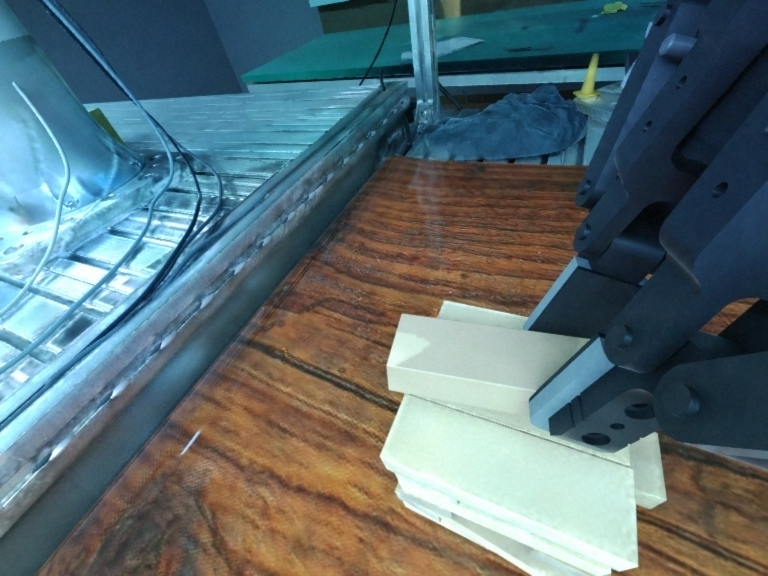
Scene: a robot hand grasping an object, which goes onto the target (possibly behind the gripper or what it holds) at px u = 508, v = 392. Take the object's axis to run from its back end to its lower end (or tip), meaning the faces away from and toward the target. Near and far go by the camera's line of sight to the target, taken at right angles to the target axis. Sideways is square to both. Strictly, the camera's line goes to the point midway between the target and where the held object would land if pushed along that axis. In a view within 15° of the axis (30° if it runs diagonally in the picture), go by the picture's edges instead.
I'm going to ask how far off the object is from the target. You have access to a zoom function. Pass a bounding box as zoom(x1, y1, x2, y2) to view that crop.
zoom(318, 110, 768, 560)
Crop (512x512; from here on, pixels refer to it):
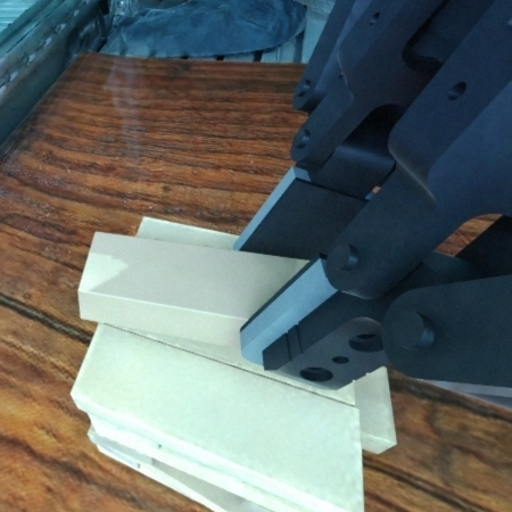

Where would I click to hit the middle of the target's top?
[217, 321]

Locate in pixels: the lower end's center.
[203, 307]

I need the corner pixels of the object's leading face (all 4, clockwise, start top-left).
[96, 259], [326, 295], [347, 370], [80, 319]

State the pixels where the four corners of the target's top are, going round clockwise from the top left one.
[120, 261], [354, 321], [357, 407], [95, 320]

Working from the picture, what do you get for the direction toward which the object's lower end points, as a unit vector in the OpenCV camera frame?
[0.06, 0.76, 0.65]

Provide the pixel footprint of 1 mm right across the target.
3.4

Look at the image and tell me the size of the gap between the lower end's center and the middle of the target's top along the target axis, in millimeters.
6.4 mm

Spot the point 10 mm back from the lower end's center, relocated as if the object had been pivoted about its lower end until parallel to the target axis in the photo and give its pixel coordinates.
[206, 290]

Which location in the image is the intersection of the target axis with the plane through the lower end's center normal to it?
[219, 311]

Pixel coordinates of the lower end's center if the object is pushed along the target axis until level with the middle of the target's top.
[202, 316]

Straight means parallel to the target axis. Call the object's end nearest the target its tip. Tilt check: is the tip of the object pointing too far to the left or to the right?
left

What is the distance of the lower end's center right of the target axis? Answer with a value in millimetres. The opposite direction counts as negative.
-4.6

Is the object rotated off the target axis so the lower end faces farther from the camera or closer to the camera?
Closer

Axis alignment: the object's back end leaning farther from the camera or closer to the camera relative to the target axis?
Farther

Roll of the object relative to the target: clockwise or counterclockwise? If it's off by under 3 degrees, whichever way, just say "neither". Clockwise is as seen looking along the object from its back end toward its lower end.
Counterclockwise

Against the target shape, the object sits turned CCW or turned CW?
CCW
